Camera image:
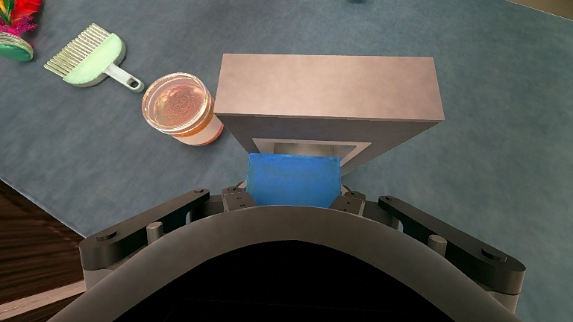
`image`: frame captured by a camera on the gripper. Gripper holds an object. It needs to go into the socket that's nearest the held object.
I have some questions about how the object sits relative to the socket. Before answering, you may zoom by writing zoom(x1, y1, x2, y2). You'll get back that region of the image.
zoom(160, 10, 420, 270)
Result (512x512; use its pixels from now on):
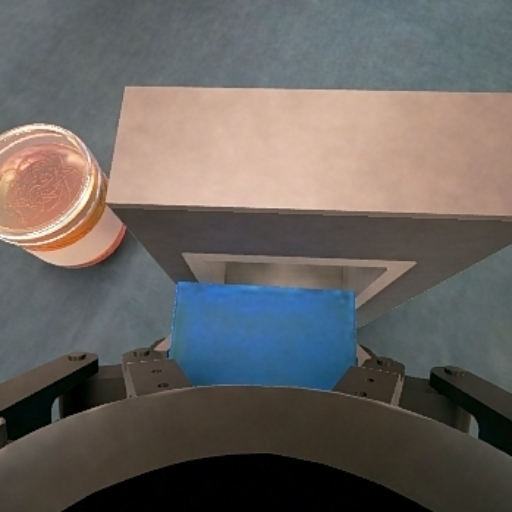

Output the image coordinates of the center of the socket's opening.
(288, 288)

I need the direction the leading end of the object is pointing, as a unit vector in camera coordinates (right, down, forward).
[0.06, -0.96, 0.26]

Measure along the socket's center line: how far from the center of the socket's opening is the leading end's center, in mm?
10 mm

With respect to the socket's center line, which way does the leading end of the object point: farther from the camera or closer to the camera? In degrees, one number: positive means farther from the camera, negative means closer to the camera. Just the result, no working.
1.0

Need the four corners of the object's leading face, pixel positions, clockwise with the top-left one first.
(176, 281), (355, 290), (321, 323), (203, 317)

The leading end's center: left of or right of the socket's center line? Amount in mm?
11 mm left

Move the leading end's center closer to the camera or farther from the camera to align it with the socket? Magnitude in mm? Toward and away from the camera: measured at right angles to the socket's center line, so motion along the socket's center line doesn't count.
Hard to tell from this view: probably between 4 mm closer and 7 mm farther. A closer look or another angle would help.

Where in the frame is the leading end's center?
(263, 306)

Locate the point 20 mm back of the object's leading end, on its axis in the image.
(261, 352)
